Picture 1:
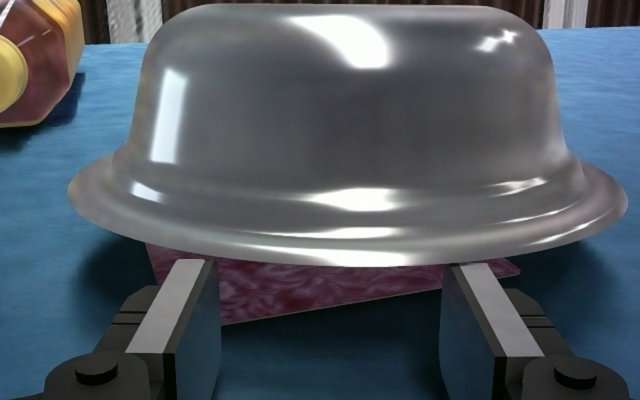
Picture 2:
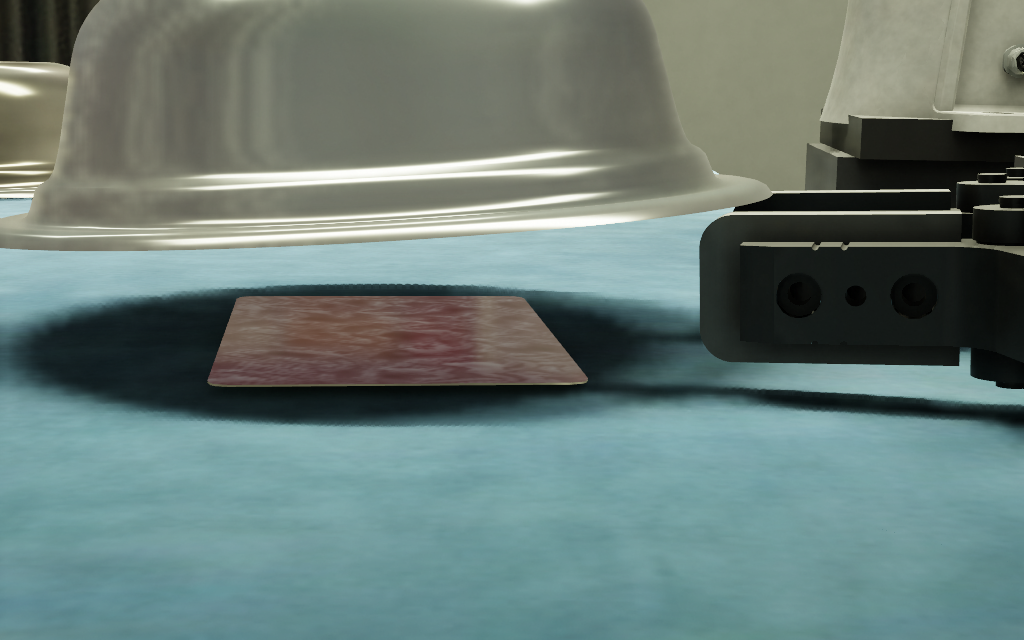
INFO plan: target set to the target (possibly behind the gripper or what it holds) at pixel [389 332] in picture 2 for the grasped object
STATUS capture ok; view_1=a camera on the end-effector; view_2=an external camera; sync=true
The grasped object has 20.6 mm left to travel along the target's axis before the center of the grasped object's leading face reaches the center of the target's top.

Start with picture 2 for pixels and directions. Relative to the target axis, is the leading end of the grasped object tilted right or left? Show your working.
Leading end at (378,210)
30 mm back along its center line: (367,36)
If it were straight, that would be at (378,36)
The difference has a component of 11.3 px left
At about 5.83 px/mm, that's 11.3 / 5.83 = 1.9 mm
Its upper end leans asin(1.9 / 30) = 4° that way, so its leading end points right
Answer: right
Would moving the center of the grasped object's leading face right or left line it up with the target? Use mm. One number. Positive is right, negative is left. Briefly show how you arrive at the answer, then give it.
Leading end at (378,210), target at (389,332)
Gap along the axis ≈ 20.6 mm
Pushed straight on, it lands at (377,326)
Its miss has a component of 12.0 px left
Scale that way ≈ 5.73 px/mm
Offset = 12.0 / 5.73 = 2.1 mm
Answer: 2.1
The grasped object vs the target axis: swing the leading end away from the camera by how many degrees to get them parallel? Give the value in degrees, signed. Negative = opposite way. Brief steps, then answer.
If it were straight, the grasped object would be seen about 85° from end-on
It's seen about 86° from end-on
Its upper end leans 86 - 85 = 1° away from the camera, so its leading end points toward the camera
Answer: 1
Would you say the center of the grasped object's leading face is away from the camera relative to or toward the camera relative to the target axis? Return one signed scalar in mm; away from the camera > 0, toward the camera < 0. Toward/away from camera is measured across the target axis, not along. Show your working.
Picture 2: leading end at (378,210), target at (389,332)
Picture 1: leading end at (344,174), target at (322,253)
Let g be the gap along the axis, d the offset away from picture 2's camera, and s the offset to the right in picture 2
s ≈ -2.1 mm
In picture 2 it looks 21.4 mm out along the axis: 0.99 g + 0.17 d = 21.4
In picture 1 it looks 5.7 mm across the axis (right is positive): 0.95 d + 0.3 s = 5.7
Solving: g = 20.5 mm, d = 6.7 mm
Answer: 6.7
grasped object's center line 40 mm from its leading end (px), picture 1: (346,15)
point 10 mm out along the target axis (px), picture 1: (322,218)
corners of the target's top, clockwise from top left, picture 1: (141,236), (422,200), (527,273), (171,333)
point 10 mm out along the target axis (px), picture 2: (390,275)
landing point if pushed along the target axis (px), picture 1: (343,247)
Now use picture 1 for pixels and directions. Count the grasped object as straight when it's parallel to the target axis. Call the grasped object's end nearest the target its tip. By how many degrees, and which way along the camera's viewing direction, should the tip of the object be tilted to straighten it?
4° away from the camera
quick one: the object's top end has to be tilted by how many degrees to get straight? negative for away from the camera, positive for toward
+4°
